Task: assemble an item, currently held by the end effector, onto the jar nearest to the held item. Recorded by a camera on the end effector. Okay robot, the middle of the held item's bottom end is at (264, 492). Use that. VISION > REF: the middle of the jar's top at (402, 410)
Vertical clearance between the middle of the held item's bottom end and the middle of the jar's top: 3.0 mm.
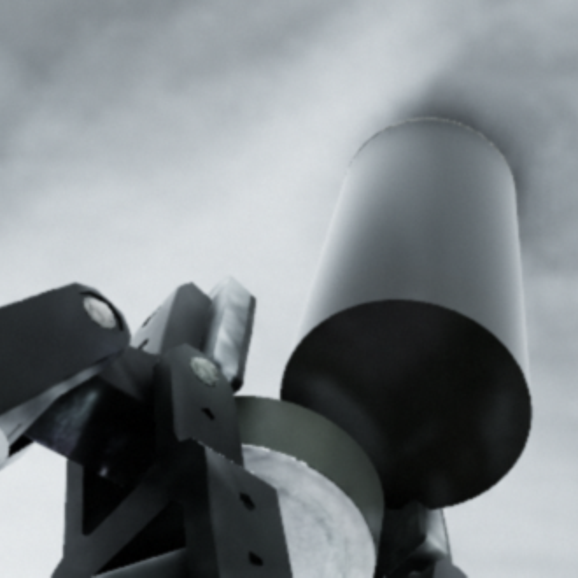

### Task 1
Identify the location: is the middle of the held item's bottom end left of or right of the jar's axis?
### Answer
left
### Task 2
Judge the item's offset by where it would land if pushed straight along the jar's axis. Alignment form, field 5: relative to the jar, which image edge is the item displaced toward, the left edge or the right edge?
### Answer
Left edge
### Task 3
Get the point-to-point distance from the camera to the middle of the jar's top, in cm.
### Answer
17.1 cm
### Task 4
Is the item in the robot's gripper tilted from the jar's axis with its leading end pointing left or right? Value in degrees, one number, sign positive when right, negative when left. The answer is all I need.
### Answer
1
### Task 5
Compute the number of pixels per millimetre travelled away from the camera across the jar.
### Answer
5.2
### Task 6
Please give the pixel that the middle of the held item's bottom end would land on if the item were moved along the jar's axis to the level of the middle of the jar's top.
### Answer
(267, 480)
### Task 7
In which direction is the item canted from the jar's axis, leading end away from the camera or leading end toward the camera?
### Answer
toward
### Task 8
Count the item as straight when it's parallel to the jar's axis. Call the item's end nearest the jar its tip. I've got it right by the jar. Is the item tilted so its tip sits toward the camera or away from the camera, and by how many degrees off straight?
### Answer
Tip toward the camera, 4°
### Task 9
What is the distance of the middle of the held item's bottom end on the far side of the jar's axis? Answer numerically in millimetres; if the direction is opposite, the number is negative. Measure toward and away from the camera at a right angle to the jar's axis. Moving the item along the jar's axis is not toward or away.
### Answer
20.2
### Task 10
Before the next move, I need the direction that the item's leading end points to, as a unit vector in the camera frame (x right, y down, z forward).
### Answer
[0.20, -0.48, 0.85]
